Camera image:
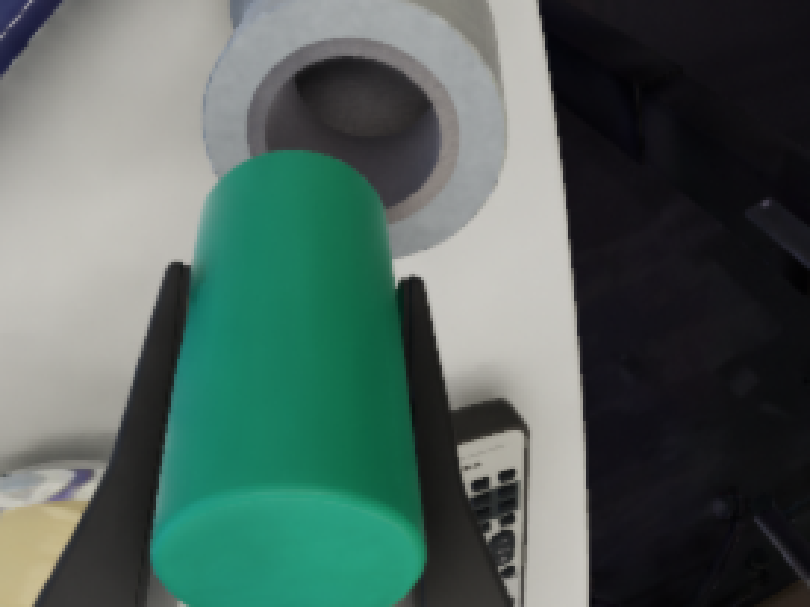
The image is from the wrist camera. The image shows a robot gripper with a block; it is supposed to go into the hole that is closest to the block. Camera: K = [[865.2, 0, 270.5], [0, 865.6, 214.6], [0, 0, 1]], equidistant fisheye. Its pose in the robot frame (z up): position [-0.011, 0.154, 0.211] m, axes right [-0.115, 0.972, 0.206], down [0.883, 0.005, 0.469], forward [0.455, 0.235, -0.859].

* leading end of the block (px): (292, 227)
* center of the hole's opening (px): (352, 138)
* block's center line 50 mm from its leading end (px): (290, 488)
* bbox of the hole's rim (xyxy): [265, 56, 441, 213]
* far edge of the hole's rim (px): (332, 210)
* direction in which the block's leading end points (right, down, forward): [0.02, -0.57, 0.82]
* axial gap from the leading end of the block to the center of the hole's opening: 22 mm
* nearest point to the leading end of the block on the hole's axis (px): (336, 207)
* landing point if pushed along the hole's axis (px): (313, 157)
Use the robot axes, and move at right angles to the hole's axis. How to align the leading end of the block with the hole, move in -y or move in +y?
+y
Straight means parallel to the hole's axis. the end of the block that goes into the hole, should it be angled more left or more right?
right
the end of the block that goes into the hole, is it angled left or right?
left
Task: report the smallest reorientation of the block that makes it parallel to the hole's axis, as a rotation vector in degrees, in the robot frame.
[9, 0, -1]
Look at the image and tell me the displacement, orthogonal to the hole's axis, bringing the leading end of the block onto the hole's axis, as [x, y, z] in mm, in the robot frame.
[-5.1, 5.5, 2.9]
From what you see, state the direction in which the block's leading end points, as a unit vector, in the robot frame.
[-0.14, 0.21, -0.97]
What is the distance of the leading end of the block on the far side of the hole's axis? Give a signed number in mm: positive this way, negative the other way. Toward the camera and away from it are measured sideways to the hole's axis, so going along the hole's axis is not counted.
6
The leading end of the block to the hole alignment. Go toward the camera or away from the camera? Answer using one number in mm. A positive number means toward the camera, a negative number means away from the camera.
6
